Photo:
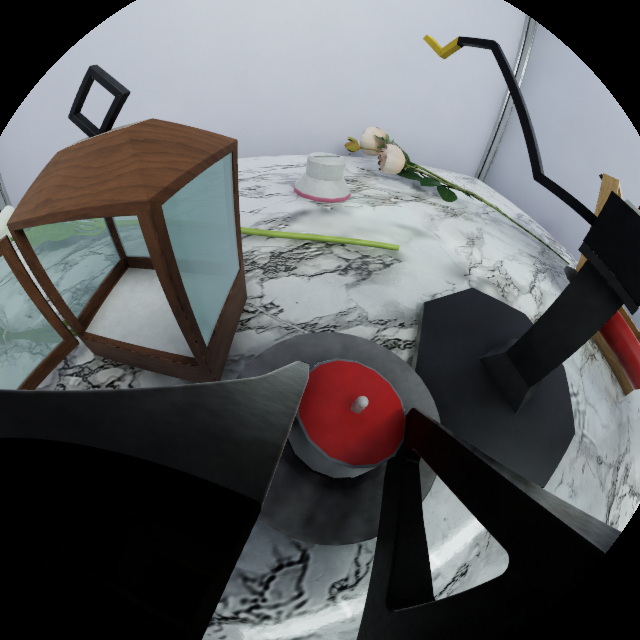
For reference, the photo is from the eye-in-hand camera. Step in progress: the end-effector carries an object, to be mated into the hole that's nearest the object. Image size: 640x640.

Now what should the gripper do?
Tilt the object's top 11° to the left and 7° toward the bottom of the picture, pivoting on its bottom. Move the object 1.5 mm to the right and 0.9 mm toward the top of the picture. Then slide it straight in.
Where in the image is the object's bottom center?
(338, 425)
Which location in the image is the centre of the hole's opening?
(339, 427)
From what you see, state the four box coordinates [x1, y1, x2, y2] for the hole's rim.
[286, 381, 389, 479]
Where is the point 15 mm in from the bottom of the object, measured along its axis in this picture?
(357, 407)
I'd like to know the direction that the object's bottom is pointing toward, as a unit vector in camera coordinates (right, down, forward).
[-0.32, 0.69, 0.65]
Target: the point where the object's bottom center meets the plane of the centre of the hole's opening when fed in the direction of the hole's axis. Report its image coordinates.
(335, 429)
